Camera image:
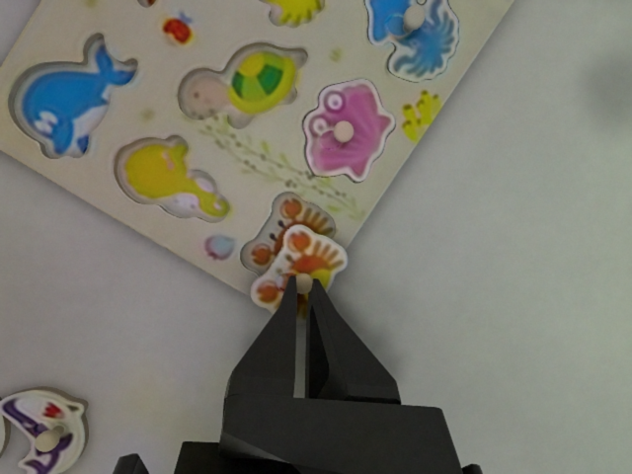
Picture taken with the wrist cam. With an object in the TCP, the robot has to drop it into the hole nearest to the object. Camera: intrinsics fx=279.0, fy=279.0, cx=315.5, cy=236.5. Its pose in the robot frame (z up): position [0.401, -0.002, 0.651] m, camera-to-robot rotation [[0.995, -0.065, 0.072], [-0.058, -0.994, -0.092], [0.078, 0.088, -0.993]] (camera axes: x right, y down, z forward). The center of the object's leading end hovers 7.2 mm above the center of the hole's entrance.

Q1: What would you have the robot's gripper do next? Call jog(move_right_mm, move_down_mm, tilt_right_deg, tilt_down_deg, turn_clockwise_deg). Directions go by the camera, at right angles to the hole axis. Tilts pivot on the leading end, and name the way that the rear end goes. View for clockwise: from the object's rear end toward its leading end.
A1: jog(-7.1, -19.5, -5, -3, 0)
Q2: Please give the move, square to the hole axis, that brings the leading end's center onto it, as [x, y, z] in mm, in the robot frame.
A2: [-5.9, 19.9, 0.0]
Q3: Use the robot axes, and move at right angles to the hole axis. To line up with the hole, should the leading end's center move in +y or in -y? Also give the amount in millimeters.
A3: +y, 19.9 mm
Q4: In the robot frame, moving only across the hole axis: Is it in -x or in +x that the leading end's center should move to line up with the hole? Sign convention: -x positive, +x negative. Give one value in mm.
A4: +5.9
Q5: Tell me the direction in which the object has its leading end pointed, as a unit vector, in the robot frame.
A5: [-0.08, 0.05, -1.00]
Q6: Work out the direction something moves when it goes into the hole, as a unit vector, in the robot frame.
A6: [0.00, 0.00, -1.00]
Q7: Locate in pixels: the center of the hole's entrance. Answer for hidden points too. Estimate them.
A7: (287, 242)
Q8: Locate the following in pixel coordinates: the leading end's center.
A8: (299, 274)
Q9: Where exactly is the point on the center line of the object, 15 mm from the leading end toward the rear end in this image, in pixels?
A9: (301, 281)
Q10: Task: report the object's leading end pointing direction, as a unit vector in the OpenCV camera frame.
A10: [-0.16, -0.13, 0.98]
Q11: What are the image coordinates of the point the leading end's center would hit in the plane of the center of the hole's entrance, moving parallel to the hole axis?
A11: (298, 272)
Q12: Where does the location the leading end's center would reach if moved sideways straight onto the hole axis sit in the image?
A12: (287, 243)
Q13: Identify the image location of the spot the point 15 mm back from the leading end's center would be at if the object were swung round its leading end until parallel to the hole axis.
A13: (299, 280)
